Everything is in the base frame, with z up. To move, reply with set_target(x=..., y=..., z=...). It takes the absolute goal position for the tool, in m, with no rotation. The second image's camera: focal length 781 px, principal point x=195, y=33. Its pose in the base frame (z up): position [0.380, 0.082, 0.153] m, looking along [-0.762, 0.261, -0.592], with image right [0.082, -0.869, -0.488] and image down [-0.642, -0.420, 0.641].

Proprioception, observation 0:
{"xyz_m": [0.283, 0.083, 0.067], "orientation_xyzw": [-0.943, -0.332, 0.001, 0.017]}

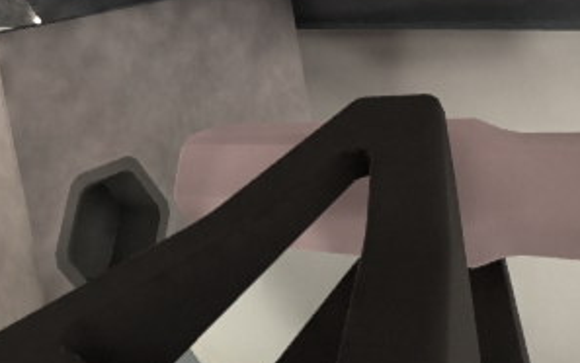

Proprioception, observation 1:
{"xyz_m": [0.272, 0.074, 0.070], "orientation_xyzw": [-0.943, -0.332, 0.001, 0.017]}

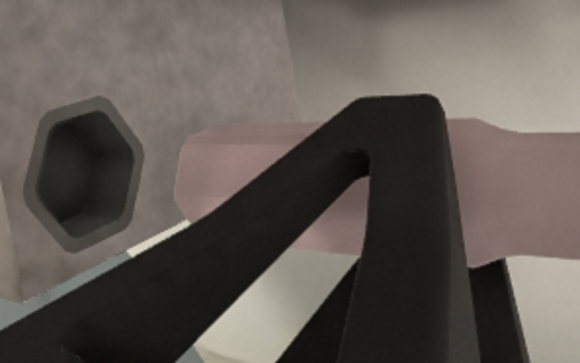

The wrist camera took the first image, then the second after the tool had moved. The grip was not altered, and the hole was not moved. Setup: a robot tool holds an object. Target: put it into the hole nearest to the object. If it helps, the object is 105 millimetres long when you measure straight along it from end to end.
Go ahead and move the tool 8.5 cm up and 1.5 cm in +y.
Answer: set_target(x=0.272, y=0.089, z=0.155)
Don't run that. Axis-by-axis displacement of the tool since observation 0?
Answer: [-0.011, -0.009, 0.003]
